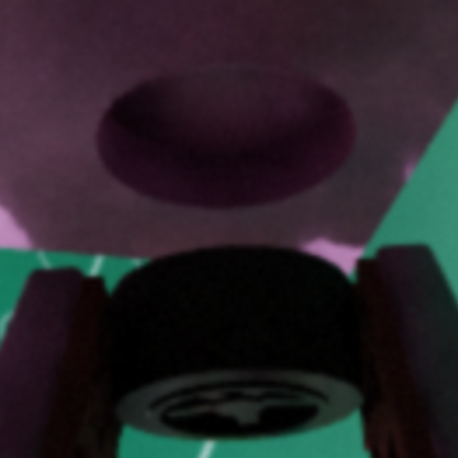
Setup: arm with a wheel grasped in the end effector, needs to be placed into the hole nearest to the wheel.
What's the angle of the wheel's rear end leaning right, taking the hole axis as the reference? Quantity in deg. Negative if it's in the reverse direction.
0
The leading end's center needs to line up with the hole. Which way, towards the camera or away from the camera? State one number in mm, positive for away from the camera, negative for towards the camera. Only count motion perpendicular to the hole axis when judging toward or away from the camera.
-6.9
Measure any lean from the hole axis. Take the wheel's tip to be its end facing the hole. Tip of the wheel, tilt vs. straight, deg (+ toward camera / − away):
7°
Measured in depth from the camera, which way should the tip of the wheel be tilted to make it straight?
Away from the camera
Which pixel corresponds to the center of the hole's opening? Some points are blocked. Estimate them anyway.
(225, 141)
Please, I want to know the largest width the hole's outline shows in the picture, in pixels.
261 px
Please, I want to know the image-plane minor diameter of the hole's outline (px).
144 px
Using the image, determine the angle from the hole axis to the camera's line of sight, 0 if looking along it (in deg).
57°
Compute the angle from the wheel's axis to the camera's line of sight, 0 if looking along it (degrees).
70°
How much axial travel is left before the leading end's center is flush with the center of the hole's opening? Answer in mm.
12.6 mm
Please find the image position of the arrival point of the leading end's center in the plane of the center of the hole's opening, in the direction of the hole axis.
(223, 177)
